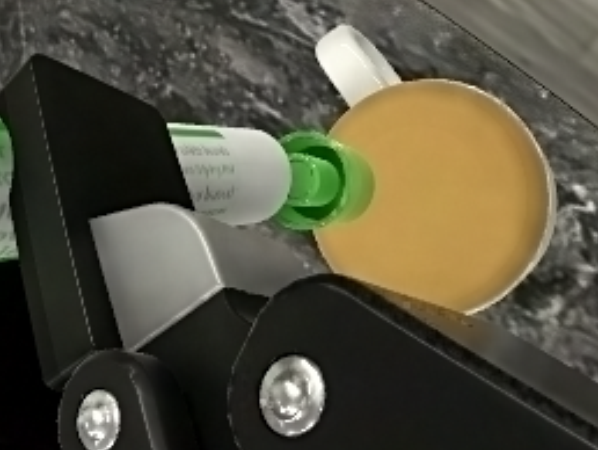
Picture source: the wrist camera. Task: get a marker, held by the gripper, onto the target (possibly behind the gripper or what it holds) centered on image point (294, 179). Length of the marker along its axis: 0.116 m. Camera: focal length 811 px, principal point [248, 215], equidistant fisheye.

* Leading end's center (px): [250, 176]
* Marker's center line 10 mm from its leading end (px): [222, 177]
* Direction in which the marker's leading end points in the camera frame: [0.47, -0.06, 0.88]
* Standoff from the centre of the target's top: 4.3 mm
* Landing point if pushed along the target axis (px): [259, 177]
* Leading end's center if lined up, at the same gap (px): [286, 178]

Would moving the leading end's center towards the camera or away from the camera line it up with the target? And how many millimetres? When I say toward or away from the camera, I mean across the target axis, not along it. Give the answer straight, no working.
6.9 mm towards

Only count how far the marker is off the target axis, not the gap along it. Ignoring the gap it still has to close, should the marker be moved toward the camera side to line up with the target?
Yes

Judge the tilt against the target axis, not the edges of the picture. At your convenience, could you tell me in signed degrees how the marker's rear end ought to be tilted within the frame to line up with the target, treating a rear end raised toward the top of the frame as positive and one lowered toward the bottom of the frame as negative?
+4°

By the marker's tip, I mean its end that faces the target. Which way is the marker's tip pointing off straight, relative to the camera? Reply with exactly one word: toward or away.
toward

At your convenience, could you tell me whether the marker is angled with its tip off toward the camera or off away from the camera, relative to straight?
Toward
